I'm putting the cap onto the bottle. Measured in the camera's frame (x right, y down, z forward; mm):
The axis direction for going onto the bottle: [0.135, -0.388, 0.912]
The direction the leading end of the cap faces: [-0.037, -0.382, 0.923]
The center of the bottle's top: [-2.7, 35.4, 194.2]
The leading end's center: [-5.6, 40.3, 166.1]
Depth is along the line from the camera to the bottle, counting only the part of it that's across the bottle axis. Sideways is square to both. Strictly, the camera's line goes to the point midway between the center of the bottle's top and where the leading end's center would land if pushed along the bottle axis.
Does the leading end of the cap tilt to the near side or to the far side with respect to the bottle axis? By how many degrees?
Far side, 3°
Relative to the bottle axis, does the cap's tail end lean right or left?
Right
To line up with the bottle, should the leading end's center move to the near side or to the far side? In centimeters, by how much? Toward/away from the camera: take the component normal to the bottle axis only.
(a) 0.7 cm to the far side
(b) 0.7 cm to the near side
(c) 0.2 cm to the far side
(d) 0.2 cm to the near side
a
